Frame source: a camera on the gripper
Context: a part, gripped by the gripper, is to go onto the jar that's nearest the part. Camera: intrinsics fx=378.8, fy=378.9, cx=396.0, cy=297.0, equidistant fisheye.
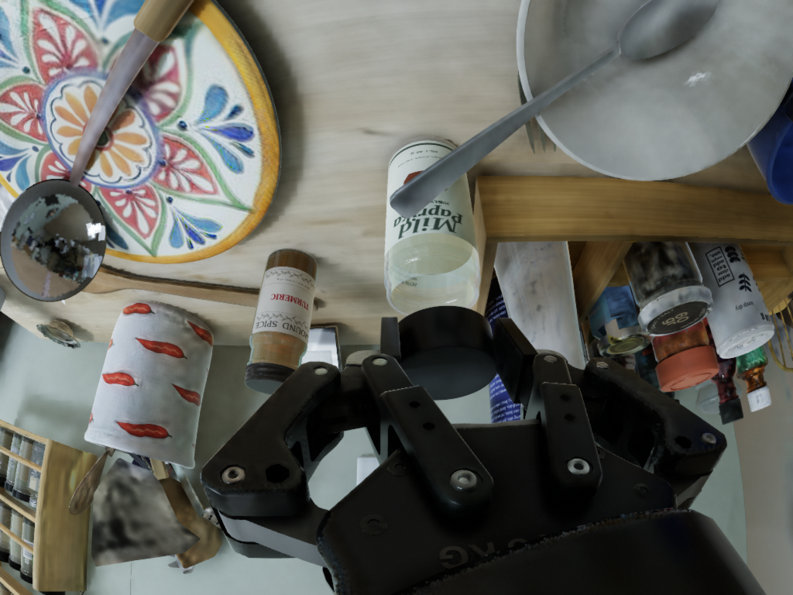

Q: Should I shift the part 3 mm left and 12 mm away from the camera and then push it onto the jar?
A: No. That move goes the wrong way. Tilt the part's rear end 4° left and 11° away from the camera, pivoting on its leading end. Shift the part 3 mm left and 12 mm toward the camera. Then push it straight on.
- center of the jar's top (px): (433, 298)
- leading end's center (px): (440, 338)
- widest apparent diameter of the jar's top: 94 px
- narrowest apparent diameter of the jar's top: 47 px
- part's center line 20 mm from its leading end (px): (444, 374)
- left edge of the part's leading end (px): (389, 343)
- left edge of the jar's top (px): (386, 300)
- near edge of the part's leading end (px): (439, 305)
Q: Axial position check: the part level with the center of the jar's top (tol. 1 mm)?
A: no
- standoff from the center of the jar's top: 16 mm
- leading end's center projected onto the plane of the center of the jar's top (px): (439, 309)
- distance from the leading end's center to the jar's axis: 12 mm
